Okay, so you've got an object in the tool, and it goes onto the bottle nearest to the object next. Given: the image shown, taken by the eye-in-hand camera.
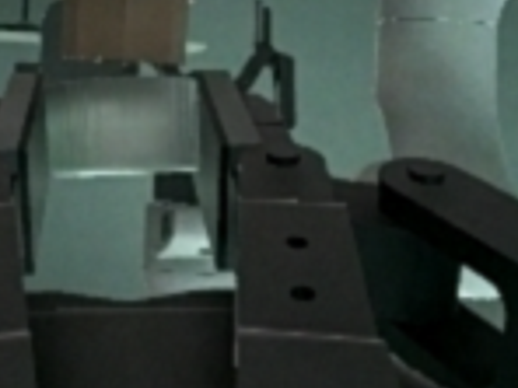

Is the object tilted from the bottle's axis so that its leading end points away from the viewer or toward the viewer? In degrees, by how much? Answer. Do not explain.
Away, 7 degrees
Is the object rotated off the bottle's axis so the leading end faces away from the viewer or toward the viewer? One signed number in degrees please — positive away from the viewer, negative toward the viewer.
7
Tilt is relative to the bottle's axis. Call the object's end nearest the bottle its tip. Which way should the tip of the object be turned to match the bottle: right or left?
Right
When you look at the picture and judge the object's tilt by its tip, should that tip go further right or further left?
The tip should go further right.
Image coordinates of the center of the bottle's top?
(122, 61)
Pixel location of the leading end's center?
(121, 85)
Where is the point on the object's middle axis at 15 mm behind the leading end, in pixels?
(125, 165)
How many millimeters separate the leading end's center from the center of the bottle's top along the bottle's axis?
4 mm
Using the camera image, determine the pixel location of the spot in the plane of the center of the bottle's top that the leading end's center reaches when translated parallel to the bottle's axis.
(122, 62)
